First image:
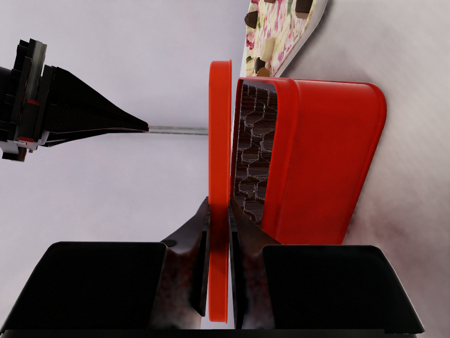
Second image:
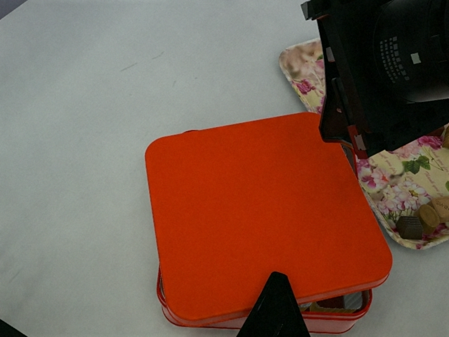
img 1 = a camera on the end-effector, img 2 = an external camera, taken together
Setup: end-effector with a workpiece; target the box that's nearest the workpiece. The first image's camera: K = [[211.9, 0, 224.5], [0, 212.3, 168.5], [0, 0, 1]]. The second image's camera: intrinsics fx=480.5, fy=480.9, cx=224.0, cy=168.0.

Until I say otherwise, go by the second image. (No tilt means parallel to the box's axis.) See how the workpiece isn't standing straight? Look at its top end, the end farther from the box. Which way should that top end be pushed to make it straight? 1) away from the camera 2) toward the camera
2
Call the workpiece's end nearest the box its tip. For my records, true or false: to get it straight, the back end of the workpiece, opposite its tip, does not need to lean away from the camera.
True
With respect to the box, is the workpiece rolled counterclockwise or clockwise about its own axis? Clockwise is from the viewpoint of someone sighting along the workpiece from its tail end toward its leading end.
counterclockwise
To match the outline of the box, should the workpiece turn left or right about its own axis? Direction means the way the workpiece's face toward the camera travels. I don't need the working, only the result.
left
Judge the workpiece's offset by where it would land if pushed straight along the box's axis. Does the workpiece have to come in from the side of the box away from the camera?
No
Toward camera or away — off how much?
3 mm toward the camera.
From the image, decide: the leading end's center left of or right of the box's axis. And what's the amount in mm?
7 mm left
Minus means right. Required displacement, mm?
-7 mm
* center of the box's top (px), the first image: (241, 172)
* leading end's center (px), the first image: (229, 179)
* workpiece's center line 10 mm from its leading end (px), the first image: (220, 178)
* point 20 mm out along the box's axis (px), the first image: (222, 172)
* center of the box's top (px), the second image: (264, 212)
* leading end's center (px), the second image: (257, 207)
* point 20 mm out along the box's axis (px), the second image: (266, 202)
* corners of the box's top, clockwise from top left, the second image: (175, 128), (353, 136), (376, 317), (153, 307)
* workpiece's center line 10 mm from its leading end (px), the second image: (258, 201)
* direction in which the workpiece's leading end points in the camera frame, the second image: [0.02, 0.60, 0.80]
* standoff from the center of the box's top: 12 mm
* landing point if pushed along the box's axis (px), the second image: (256, 214)
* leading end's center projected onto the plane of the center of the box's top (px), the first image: (241, 179)
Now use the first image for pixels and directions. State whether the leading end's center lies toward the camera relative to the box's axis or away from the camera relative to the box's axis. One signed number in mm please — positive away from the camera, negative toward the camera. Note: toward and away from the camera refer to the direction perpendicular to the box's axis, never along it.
+1
